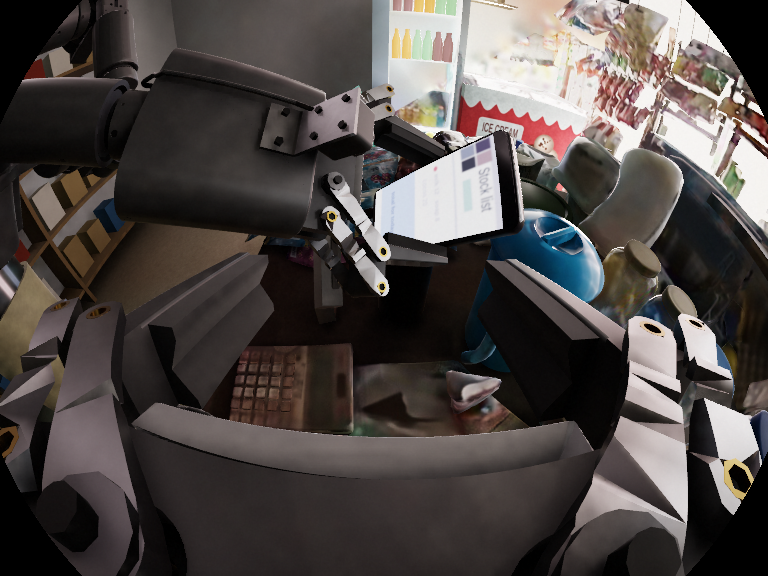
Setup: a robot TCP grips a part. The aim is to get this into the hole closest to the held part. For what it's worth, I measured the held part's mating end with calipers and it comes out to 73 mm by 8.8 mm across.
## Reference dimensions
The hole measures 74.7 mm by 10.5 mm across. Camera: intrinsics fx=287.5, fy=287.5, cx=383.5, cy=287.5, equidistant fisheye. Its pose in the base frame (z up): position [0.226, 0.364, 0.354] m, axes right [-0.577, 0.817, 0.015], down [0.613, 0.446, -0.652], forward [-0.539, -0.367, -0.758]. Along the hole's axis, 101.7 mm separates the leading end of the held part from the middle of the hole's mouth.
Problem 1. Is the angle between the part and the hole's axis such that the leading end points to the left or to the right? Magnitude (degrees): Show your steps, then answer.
Leading end at (375, 226)
50 mm back along its center line: (407, 213)
If it were straight, that would be at (399, 207)
The difference has a component of 9.0 px to the right
At about 1.05 px/mm, that's 9.0 / 1.05 = 8.6 mm
Its back end leans asin(8.6 / 50) = 10° that way, so its leading end points to the left
Answer: Left, 10°

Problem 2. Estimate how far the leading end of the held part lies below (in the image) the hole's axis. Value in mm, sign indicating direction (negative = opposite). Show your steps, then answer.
Leading end at (375, 226), hole at (334, 260)
Gap along the axis ≈ 101.7 mm
Pushed straight in, it lands at (343, 251)
Its miss has a component of 9.8 px toward the top of the picture
Scale that way ≈ 0.75 px/mm
Offset = 9.8 / 0.75 = 13.1 mm
Answer: -13.1

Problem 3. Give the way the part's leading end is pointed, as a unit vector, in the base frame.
[-0.07, -0.75, -0.66]

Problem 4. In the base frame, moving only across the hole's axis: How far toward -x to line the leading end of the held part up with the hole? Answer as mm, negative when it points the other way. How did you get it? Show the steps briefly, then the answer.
Move to the right ≈ -11.4 mm, along [-0.71, 0.61, -0.35]
Move toward the bottom of the picture ≈ 13.1 mm, along [0.69, 0.50, -0.53]
x: -11.4 × -0.71 + 13.1 × 0.69 = 17.1 mm
Answer: -17.1

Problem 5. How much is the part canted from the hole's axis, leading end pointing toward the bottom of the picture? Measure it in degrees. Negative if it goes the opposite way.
-4

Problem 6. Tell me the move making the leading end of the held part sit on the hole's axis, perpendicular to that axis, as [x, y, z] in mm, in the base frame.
[17.1, -0.4, -2.9]

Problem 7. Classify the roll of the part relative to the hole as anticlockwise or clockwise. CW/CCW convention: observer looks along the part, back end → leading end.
Clockwise

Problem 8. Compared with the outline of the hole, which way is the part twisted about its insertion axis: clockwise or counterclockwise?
It's twisted clockwise.
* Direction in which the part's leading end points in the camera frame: [-0.58, 0.05, 0.81]
